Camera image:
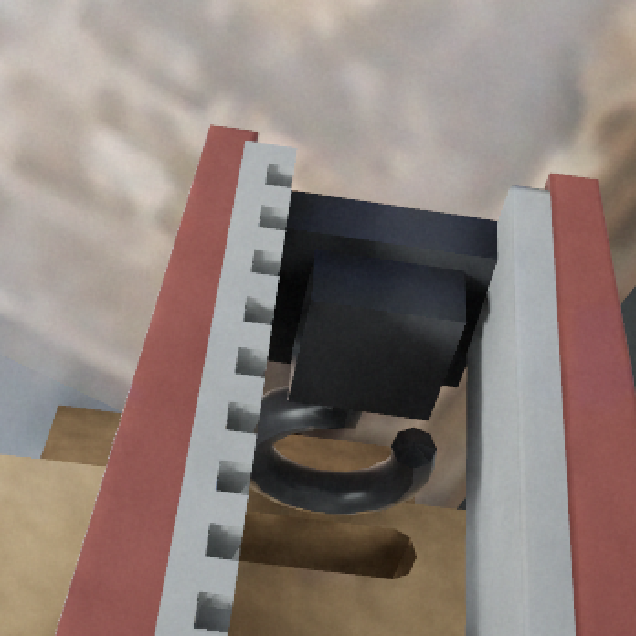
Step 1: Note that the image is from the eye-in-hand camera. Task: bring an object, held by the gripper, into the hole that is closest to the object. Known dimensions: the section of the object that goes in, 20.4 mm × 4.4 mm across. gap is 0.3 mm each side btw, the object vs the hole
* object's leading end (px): [316, 502]
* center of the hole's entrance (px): [314, 544]
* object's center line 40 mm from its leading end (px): [387, 259]
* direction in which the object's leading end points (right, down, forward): [-0.14, 0.73, 0.67]
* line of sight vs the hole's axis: 18.9°
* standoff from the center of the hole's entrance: 0.0023 m
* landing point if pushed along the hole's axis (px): [314, 510]
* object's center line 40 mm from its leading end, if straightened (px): [364, 315]
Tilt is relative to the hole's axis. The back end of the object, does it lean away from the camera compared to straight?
Yes
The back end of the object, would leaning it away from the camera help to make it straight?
No
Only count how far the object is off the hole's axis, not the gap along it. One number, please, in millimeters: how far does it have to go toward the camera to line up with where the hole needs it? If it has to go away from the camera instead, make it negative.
+3.3 mm
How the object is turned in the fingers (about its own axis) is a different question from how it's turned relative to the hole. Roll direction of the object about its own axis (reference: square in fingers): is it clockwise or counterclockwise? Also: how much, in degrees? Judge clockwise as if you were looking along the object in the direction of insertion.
counterclockwise, 1.2°
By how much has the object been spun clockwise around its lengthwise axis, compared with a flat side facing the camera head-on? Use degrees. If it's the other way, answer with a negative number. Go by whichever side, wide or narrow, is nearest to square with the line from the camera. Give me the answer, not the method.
-11.2
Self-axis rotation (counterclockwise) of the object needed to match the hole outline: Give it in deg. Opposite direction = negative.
0.1
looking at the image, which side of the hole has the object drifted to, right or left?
left
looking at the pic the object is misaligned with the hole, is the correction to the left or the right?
to the right
